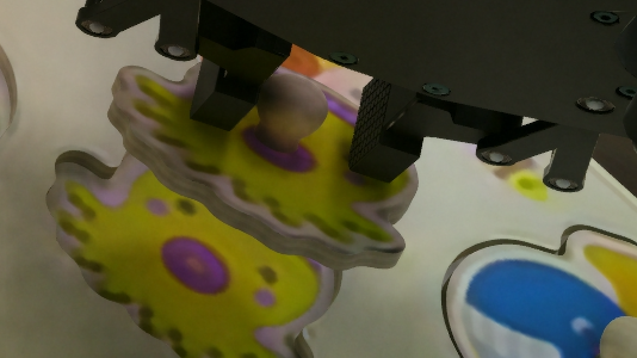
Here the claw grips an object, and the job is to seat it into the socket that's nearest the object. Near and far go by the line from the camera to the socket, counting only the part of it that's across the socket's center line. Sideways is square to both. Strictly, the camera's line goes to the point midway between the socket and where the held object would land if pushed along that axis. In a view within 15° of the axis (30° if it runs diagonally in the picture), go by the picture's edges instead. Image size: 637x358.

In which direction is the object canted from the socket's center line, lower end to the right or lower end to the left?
Right
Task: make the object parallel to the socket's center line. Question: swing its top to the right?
Yes
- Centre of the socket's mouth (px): x=202, y=248
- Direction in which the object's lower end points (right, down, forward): [-0.40, 0.79, 0.46]
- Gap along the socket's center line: 29.1 mm
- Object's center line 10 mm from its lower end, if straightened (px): x=292, y=127
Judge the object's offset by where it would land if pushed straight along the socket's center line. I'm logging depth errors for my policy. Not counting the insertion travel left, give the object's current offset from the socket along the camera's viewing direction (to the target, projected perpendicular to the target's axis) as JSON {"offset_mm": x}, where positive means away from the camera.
{"offset_mm": -3.3}
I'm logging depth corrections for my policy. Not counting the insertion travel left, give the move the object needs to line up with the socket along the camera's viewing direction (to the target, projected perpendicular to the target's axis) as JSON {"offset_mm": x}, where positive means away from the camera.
{"offset_mm": 3.3}
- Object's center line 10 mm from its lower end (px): x=289, y=118
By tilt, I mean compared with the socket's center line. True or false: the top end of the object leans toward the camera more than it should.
False
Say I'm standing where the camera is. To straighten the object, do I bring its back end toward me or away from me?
Toward
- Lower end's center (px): x=267, y=163
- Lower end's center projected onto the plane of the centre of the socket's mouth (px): x=201, y=262
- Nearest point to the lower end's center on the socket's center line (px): x=268, y=149
